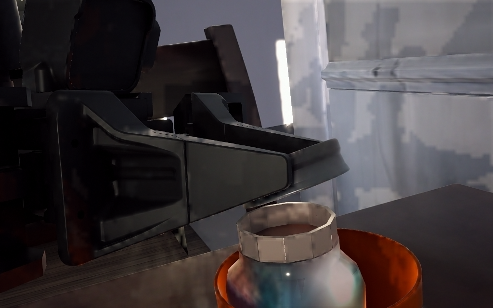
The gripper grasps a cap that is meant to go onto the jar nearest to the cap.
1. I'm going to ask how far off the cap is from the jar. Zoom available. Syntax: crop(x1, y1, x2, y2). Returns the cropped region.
crop(210, 90, 410, 290)
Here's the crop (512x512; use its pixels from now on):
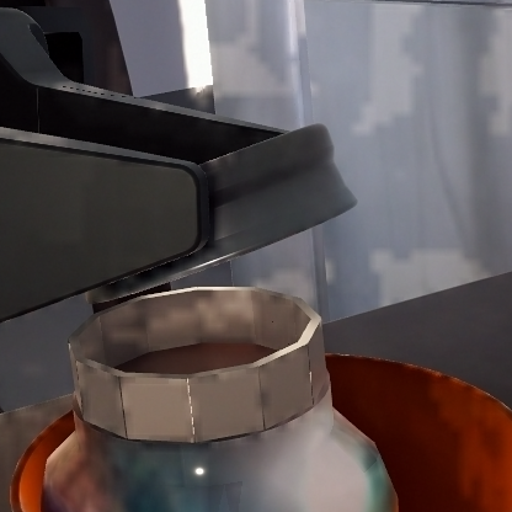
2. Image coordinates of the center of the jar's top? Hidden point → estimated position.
(192, 327)
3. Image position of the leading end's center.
(221, 253)
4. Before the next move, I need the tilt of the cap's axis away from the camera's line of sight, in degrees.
87
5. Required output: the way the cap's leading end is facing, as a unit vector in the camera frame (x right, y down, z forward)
[0.35, 0.93, -0.05]
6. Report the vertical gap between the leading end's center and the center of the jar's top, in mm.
8.1
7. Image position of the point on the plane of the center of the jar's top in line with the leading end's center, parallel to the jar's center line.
(227, 305)
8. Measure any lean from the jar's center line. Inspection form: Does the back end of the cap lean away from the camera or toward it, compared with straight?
The back end leans 14° away from the camera.
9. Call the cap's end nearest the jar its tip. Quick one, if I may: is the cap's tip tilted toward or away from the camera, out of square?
Toward
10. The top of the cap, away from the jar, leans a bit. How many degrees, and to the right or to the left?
14° to the left
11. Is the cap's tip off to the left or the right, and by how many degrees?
The right, 14°
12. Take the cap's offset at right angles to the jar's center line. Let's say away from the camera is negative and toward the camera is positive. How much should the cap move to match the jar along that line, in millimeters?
+7.9 mm
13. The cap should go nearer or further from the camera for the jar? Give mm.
Nearer, 7.9 mm.
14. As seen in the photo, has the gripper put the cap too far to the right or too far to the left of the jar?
It has put it too far to the right.
